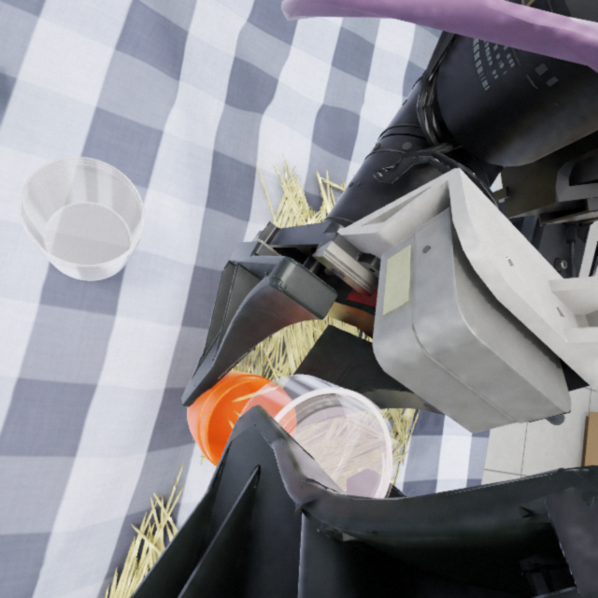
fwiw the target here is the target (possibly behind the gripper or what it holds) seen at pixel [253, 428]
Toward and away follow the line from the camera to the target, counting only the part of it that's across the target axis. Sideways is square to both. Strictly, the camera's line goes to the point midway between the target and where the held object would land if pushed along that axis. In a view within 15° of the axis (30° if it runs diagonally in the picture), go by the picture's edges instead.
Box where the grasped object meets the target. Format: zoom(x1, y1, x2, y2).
zoom(100, 290, 350, 540)
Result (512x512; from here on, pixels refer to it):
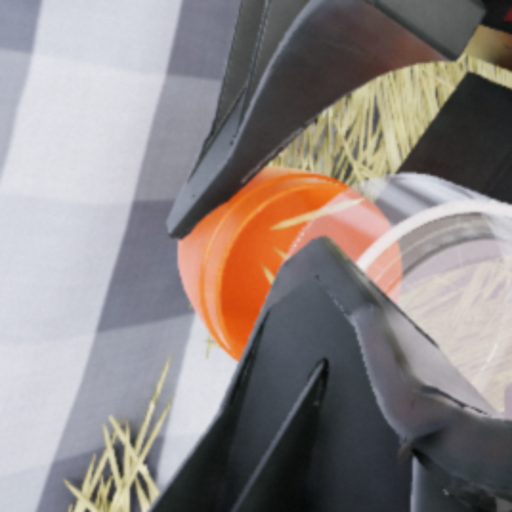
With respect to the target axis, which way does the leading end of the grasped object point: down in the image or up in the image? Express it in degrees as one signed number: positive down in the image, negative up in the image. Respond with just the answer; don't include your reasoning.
-4.8
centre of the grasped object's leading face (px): [396, 302]
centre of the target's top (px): [314, 283]
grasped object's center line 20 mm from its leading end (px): [443, 341]
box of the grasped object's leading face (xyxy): [269, 172, 509, 434]
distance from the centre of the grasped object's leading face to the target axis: 5.2 mm
